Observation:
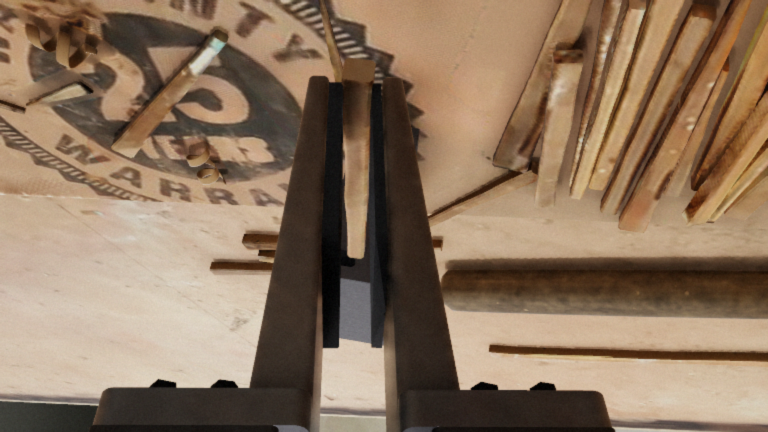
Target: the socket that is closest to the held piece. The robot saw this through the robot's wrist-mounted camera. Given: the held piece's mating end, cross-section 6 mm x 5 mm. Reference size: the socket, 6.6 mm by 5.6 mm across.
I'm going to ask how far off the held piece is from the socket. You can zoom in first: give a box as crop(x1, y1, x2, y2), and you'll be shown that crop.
crop(270, 160, 440, 330)
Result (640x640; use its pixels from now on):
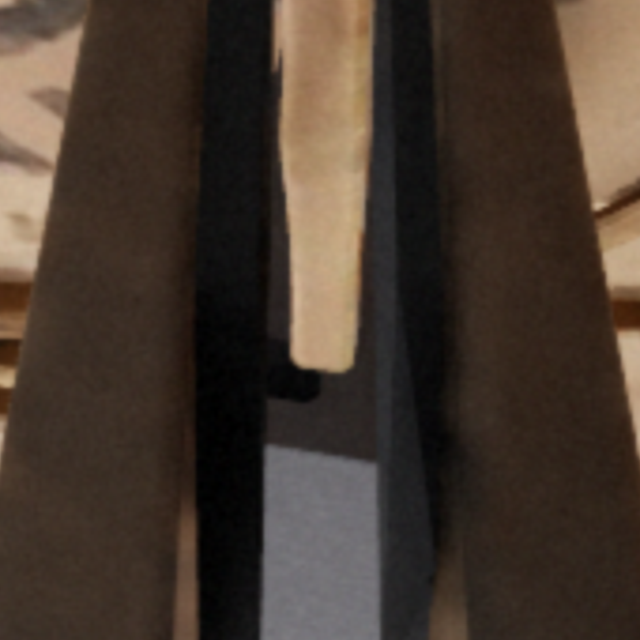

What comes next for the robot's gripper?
Shift the held piece 3.3 mm left and 7.6 mm away from the camera. Then slide it straight in.

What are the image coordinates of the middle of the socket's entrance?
(285, 370)

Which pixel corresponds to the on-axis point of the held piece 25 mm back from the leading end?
(326, 201)

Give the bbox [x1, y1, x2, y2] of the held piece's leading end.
[289, 315, 359, 374]

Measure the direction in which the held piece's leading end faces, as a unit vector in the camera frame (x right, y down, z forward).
[-0.03, 0.46, 0.89]

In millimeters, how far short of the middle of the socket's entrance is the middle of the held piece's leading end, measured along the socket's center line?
20.7 mm

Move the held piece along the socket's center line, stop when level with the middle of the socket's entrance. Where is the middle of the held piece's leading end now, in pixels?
(326, 448)

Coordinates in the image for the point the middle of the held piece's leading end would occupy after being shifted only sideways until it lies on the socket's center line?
(281, 261)
